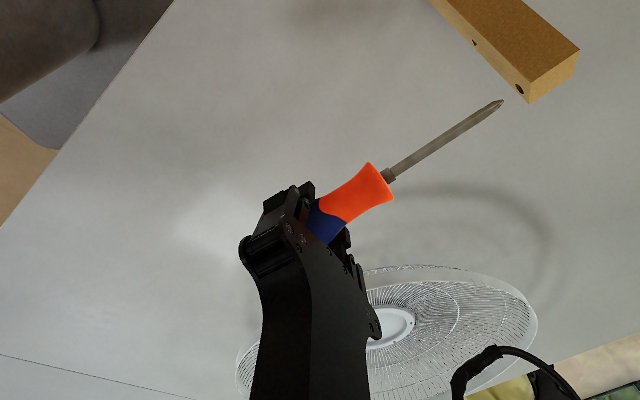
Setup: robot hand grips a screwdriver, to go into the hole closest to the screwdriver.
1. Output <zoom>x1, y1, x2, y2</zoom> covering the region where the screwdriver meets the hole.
<zoom>430, 50, 530, 150</zoom>
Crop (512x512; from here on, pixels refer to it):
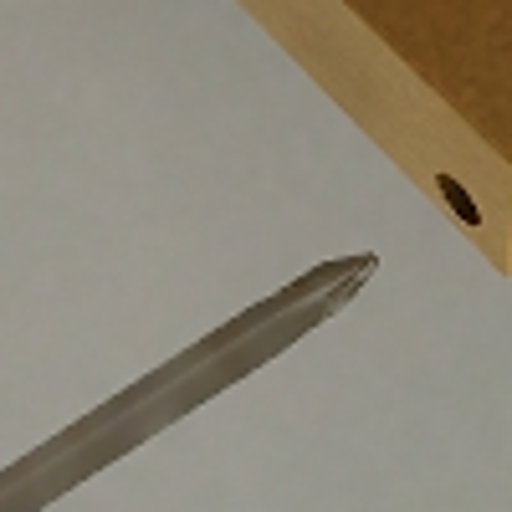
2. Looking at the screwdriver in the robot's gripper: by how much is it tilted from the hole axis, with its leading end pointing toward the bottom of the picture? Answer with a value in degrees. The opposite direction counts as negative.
1
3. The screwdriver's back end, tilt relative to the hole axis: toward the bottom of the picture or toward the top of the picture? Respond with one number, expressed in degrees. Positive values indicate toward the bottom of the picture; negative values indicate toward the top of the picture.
-1
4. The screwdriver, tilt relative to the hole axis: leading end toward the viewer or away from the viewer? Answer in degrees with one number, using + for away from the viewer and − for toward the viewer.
9
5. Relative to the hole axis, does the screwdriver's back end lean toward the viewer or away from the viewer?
Toward
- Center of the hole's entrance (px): (458, 199)
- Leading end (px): (374, 258)
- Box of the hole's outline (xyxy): [436, 172, 480, 227]
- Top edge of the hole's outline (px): (438, 172)
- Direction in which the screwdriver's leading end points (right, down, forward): [0.81, -0.55, -0.19]
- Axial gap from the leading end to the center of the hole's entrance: 1.00 cm
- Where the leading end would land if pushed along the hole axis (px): (460, 199)
